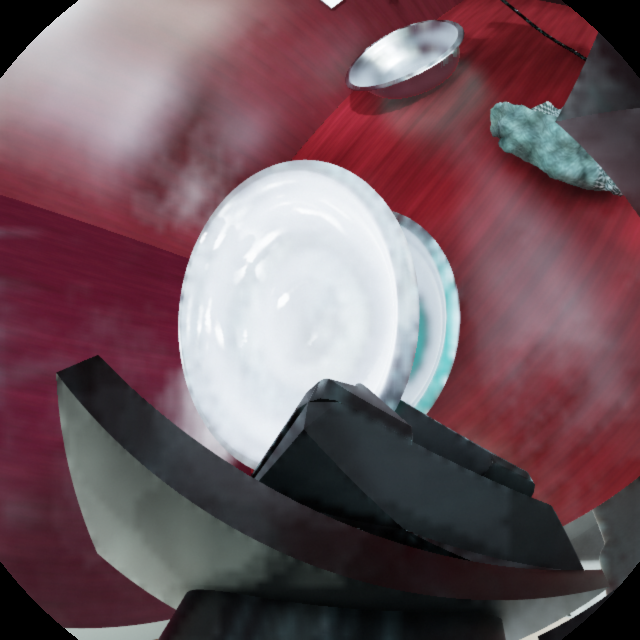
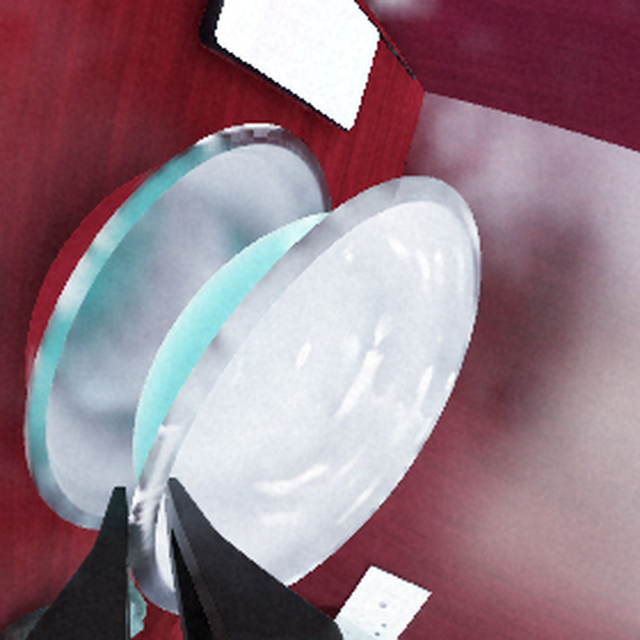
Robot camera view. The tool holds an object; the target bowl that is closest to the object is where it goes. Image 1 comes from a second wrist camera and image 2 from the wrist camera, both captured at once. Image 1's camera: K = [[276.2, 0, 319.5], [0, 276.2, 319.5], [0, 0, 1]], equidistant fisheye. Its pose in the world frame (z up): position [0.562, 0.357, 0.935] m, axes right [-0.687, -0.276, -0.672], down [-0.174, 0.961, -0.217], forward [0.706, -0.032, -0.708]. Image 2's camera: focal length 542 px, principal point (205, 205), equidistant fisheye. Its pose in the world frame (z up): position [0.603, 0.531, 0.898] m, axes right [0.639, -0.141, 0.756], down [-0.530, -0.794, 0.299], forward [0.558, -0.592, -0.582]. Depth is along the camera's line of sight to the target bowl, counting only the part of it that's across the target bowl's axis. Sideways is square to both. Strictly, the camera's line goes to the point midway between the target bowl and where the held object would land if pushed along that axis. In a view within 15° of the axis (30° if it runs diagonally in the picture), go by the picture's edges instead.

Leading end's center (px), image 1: (304, 319)
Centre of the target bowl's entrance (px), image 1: (327, 324)
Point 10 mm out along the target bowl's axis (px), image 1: (317, 321)
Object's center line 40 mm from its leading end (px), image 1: (259, 315)
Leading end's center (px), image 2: (261, 367)
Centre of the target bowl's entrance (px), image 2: (218, 349)
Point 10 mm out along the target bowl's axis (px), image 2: (237, 359)
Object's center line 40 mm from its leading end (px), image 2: (337, 418)
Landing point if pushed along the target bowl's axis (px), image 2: (220, 345)
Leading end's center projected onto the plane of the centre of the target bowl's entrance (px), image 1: (325, 325)
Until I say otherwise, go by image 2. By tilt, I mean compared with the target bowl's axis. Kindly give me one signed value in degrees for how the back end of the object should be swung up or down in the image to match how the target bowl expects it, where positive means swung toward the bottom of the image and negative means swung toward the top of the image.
-4.8°
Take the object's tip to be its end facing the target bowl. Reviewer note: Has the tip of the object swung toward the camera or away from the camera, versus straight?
The tip has swung 11.9° away from the camera.
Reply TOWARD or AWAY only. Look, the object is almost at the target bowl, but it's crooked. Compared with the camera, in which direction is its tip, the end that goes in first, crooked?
AWAY
